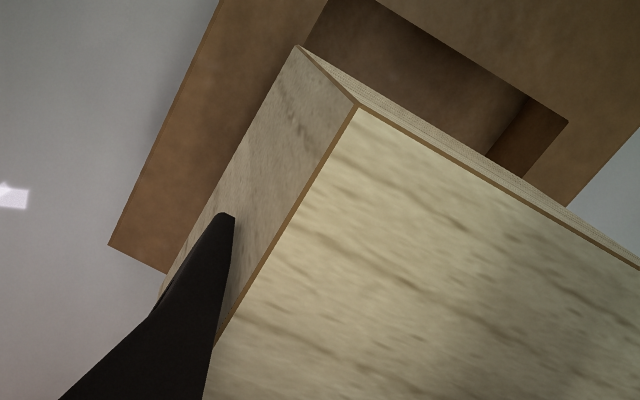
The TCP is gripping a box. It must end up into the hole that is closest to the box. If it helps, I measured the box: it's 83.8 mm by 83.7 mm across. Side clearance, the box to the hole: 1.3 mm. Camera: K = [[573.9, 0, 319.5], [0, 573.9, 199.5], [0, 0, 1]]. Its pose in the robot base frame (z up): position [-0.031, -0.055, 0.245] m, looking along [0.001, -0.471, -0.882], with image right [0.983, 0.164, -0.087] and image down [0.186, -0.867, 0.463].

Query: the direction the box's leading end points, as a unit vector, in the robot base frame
[-0.20, -0.16, -0.97]
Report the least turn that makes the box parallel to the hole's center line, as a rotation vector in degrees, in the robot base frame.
[9, -12, 0]
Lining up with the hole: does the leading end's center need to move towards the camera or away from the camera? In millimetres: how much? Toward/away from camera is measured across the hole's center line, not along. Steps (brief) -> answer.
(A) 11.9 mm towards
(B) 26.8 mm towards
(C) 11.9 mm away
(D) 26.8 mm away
Leading end at [345, 234], hole at [384, 160]
Gap along the axis ≈ 29.9 mm
Pushed straight in, it lands at [349, 190]
Its miss has a component of 30.9 px away from the camera
Scale that way ≈ 2.59 px/mm
Offset = 30.9 / 2.59 = 11.9 mm
Answer: A
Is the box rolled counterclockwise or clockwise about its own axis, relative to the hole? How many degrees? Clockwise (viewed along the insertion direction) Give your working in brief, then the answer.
Across its leading end, its midline runs from [278, 338] to [419, 117]
Matched to the hole, that would run from [281, 340] to [416, 115]
So it's rolled about 1° clockwise
Answer: clockwise, 1°
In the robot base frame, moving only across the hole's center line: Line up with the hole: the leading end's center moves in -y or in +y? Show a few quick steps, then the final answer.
Move right ≈ 11.8 mm, along [0.99, 0.17, 0.00]
Move away from the camera ≈ -11.9 mm, along [0.17, -0.99, 0.00]
y: 11.8 × 0.17 + -11.9 × -0.99 = 13.8 mm
Answer: +y
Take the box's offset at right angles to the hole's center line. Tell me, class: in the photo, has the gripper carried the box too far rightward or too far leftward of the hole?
It has carried it too far leftward.
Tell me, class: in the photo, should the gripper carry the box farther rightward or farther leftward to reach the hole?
It should carry it farther rightward.
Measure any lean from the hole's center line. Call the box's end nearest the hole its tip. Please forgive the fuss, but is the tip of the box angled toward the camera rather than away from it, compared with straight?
No
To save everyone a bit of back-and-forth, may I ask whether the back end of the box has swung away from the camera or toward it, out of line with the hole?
Toward
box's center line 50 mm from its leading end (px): [384, 322]
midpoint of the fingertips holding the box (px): [393, 313]
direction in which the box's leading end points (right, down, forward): [-0.14, -0.35, 0.93]
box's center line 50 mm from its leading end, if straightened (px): [334, 345]
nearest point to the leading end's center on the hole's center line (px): [385, 201]
